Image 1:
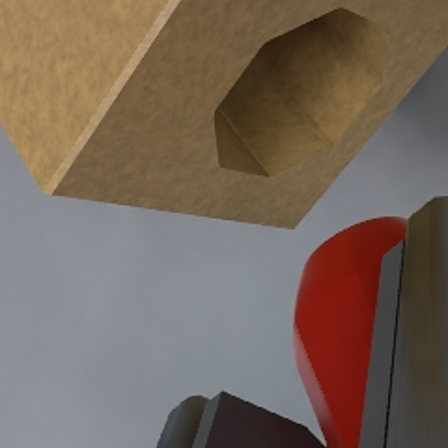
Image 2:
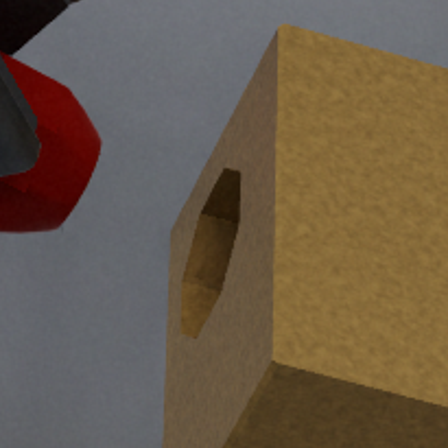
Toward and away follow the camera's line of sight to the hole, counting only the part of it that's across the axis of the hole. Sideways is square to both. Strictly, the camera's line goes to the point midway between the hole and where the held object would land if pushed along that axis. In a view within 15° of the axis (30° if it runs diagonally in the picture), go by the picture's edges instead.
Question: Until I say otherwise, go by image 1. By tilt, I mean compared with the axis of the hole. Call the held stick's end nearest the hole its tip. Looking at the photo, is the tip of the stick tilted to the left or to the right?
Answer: To the right.

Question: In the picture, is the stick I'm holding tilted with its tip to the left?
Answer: No

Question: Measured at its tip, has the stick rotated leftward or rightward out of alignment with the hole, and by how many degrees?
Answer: Rightward, 12°

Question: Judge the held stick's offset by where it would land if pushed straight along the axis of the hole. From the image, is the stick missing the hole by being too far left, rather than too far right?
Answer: Yes

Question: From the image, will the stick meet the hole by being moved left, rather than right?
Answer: No

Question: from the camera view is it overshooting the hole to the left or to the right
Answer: to the left

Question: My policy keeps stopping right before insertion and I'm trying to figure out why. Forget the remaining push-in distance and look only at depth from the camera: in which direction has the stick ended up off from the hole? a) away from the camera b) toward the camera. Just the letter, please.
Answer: a

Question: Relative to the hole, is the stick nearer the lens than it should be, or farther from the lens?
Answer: Farther

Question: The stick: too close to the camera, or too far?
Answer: Too far
